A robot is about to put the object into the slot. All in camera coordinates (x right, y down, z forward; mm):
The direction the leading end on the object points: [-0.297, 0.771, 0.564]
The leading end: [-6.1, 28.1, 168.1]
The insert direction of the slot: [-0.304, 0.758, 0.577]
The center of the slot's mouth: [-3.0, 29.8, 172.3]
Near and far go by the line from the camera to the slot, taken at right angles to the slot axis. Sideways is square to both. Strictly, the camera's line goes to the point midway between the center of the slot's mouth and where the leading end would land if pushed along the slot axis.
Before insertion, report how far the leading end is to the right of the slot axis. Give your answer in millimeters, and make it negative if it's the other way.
-3.3

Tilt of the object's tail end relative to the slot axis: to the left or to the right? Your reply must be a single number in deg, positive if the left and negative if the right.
0.7

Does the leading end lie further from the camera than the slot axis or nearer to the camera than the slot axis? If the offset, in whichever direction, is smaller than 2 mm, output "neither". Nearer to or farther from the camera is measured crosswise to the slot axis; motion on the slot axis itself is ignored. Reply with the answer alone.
nearer

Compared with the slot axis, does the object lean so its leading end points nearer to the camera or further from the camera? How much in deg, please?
0.9° nearer
